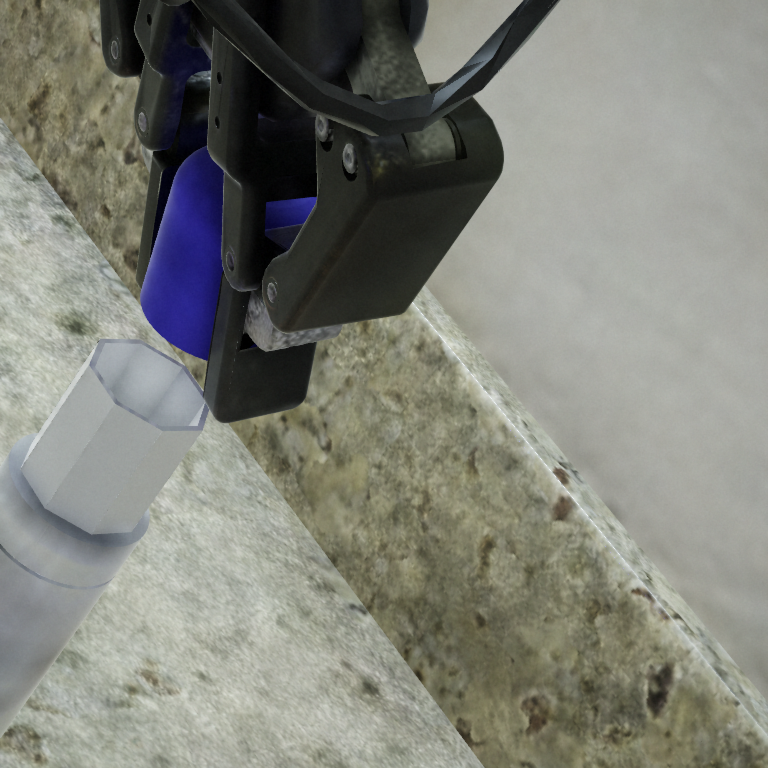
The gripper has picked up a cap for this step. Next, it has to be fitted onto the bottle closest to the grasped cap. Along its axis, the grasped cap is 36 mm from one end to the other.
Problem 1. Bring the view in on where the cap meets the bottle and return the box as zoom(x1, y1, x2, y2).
zoom(0, 210, 310, 520)
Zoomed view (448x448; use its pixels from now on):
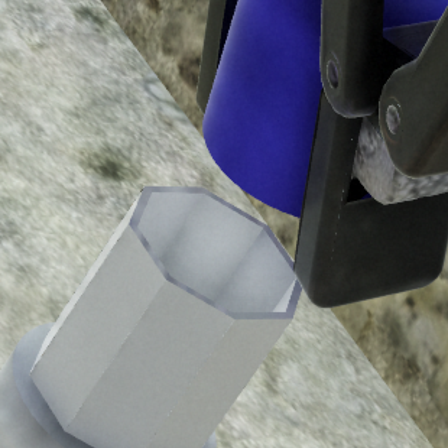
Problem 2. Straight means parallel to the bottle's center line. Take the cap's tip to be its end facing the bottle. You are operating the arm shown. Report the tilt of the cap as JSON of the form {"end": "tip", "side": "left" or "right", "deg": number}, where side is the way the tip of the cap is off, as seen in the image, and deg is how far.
{"end": "tip", "side": "right", "deg": 14}
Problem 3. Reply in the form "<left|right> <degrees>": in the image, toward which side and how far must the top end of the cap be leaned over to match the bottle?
right 14
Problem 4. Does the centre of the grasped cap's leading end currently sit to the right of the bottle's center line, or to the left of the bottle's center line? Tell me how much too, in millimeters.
4.1 mm right
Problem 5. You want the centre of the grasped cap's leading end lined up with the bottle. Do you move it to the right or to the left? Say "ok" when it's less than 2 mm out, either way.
Left
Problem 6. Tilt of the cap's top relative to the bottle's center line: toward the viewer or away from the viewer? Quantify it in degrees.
8° toward
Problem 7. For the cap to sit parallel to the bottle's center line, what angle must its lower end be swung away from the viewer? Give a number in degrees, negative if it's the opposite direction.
-8
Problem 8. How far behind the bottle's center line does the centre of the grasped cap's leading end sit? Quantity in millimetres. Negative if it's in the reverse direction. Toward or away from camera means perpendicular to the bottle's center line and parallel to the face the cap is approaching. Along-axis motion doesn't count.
5.8
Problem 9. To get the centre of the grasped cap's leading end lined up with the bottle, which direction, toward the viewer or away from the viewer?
Toward
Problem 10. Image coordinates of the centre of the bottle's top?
(218, 251)
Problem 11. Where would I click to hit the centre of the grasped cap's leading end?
(321, 148)
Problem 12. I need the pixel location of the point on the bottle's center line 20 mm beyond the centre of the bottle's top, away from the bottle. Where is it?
(283, 155)
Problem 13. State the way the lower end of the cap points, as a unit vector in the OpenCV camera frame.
[-0.28, 0.76, 0.59]
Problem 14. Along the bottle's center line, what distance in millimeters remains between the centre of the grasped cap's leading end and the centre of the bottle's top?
21.4 mm
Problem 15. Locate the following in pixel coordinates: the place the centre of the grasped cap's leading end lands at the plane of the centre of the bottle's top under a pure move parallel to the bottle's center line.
(252, 250)
